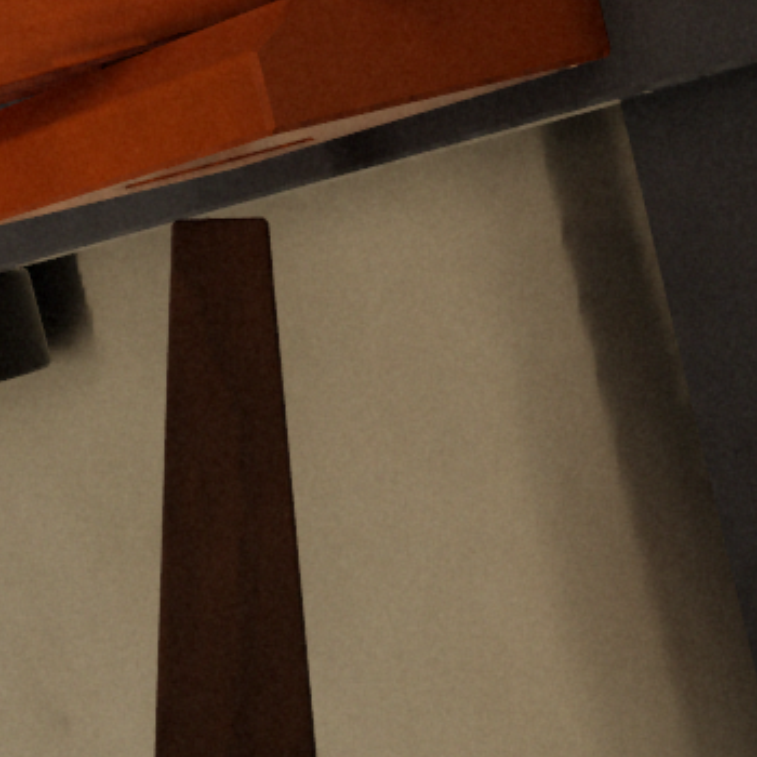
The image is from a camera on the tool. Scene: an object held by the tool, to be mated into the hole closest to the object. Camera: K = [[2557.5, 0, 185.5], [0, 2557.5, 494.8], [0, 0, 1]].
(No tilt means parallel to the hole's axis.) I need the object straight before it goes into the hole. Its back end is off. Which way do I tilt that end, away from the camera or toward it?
Away from the camera.
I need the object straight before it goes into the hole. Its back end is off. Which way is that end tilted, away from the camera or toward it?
Toward the camera.
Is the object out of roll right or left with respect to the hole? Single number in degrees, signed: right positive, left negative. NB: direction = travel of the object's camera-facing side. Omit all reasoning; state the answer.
7
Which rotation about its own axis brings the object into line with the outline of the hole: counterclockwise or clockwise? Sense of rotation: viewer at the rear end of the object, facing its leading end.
counterclockwise
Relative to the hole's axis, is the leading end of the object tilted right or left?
right
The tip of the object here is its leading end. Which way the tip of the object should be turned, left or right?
It should be turned to the left.
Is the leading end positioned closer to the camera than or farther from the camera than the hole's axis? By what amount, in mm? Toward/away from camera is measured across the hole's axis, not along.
Can't tell exactly from this view: probably between 7.0 mm closer and 8.0 mm farther. I'd look again from closer, or from another side.
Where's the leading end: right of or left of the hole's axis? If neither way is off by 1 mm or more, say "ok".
ok
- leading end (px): [220, 228]
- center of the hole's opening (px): [213, 162]
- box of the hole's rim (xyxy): [123, 137, 300, 186]
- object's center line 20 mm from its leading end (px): [231, 622]
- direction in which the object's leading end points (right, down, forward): [-0.03, -0.98, 0.19]
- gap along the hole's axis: 3.3 mm
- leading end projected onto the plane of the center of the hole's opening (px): [202, 165]
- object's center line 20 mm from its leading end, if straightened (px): [324, 608]
